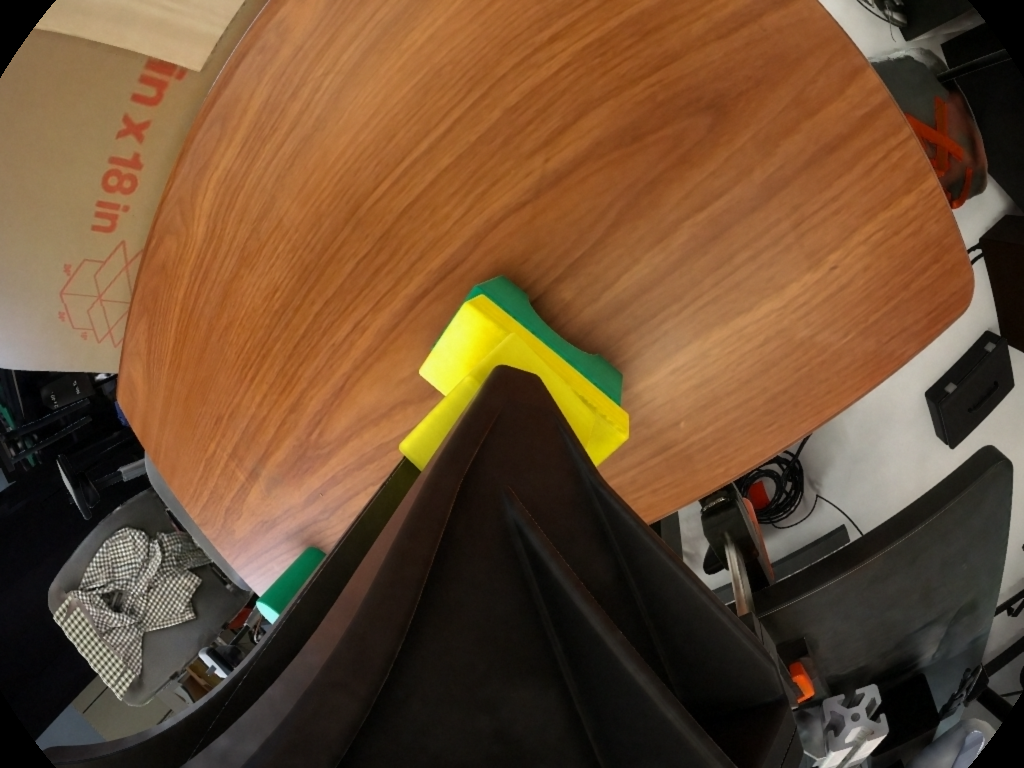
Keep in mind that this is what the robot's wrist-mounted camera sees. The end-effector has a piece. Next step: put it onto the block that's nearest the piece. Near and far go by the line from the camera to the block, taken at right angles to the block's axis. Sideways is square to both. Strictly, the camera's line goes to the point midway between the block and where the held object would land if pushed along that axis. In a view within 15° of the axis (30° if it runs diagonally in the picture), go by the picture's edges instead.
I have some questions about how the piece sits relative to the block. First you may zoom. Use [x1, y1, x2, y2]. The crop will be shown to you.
[350, 230, 720, 600]
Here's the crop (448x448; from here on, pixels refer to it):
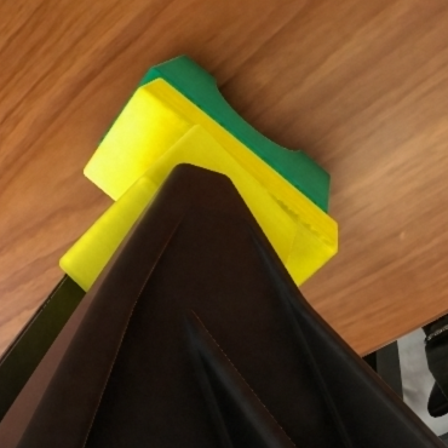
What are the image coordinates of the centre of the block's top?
(204, 211)
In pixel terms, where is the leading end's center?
(205, 211)
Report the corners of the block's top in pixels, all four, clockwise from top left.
(139, 84), (340, 251), (261, 321), (79, 173)
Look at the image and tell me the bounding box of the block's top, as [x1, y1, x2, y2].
[79, 84, 340, 321]
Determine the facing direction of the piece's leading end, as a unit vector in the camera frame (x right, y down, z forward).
[0.32, -0.42, 0.85]
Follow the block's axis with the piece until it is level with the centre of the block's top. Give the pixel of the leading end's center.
(214, 197)
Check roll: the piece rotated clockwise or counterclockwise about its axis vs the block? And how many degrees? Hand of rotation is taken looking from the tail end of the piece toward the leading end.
Clockwise, 7°
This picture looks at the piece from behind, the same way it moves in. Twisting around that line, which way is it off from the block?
Clockwise.
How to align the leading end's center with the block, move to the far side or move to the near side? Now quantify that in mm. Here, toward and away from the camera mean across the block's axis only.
Far side, 4.7 mm
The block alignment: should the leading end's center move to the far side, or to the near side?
Far side
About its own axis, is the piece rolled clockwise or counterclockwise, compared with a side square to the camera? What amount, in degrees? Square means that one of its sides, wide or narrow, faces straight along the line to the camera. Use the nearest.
Clockwise, 15°
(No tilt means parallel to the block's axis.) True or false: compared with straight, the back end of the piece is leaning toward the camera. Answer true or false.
false
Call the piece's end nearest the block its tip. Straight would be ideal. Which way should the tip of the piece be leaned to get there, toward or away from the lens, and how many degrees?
Away from the lens, 5°
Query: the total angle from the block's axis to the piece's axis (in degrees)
5°
